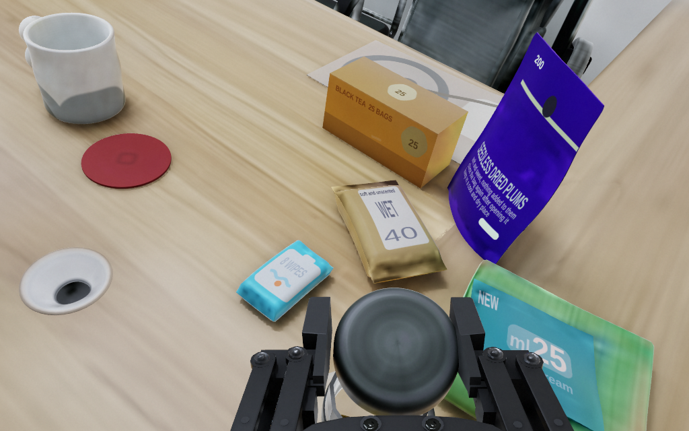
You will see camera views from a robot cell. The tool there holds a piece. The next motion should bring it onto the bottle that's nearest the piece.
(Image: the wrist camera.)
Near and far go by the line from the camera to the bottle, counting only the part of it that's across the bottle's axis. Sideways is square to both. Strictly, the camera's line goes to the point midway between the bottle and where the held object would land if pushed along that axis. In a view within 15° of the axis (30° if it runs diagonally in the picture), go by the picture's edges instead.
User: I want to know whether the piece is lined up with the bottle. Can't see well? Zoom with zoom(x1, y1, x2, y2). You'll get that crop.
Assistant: zoom(280, 201, 510, 431)
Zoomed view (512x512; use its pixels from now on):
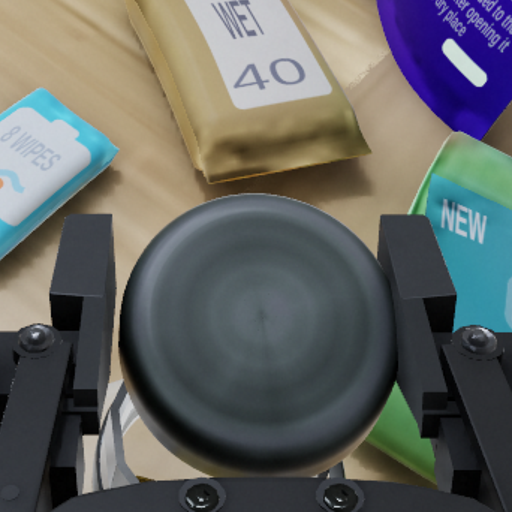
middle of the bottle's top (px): [222, 430]
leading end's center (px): [255, 344]
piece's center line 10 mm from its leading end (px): [260, 322]
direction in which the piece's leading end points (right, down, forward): [0.00, 0.53, 0.84]
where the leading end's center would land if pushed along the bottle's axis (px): [236, 390]
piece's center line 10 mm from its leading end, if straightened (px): [269, 308]
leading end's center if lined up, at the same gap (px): [240, 384]
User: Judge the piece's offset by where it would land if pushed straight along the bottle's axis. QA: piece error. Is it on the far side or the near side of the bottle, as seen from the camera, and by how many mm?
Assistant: Far side, 7.4 mm
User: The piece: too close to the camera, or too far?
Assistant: Too far
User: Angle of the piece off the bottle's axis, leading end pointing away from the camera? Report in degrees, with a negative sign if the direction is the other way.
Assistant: 14.9
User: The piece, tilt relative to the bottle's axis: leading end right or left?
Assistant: right
